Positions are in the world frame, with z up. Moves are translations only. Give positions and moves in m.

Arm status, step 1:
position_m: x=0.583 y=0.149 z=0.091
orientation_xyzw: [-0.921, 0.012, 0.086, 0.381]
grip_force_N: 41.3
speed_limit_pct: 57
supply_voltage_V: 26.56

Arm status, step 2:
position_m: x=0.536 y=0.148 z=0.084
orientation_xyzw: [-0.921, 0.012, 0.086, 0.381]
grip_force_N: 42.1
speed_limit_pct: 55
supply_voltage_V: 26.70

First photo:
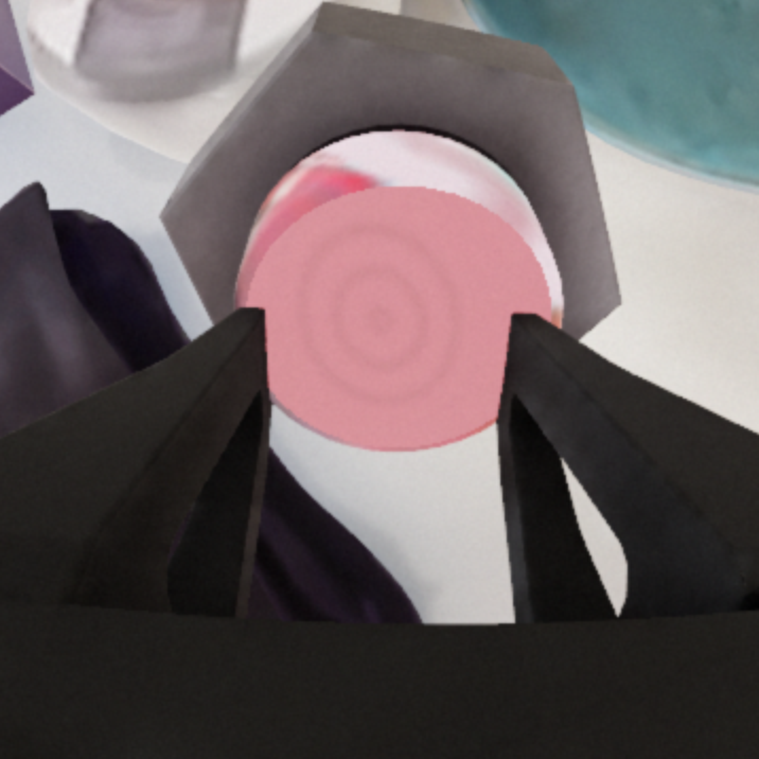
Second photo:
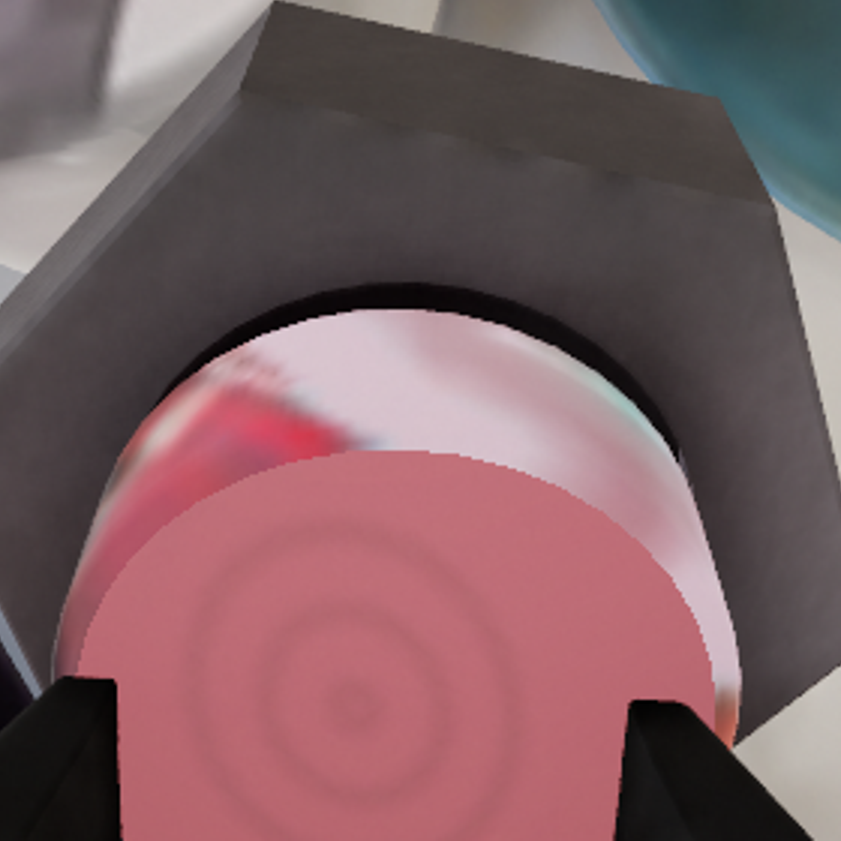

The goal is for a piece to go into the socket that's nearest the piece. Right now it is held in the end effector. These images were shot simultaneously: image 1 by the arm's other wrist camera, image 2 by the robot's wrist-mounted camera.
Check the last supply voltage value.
26.70 V
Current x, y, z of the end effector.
x=0.536 y=0.148 z=0.084
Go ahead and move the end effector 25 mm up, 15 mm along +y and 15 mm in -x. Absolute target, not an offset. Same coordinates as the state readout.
x=0.521 y=0.163 z=0.109
